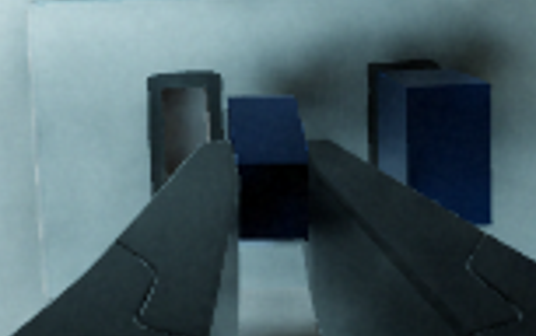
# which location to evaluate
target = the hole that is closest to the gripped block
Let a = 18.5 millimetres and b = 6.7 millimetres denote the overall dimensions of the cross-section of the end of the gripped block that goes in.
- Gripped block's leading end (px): (254, 153)
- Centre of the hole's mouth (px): (187, 146)
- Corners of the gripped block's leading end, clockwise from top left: (232, 94), (275, 94), (276, 211), (233, 212)
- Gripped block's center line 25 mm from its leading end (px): (272, 200)
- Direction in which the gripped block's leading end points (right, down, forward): [0.01, -0.10, 1.00]
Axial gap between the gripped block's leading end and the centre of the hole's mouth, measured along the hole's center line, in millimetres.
Unclear from nearly end-on: roughly 2 to 16 mm. A side view would help.
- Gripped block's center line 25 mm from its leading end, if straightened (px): (276, 200)
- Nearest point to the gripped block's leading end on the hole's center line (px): (188, 155)
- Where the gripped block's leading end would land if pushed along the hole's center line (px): (250, 144)
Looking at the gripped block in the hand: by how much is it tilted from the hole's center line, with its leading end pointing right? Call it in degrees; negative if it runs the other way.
1
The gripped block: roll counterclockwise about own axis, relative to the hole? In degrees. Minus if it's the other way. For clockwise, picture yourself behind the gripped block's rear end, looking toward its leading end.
-2
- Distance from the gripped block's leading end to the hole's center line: 10.2 mm
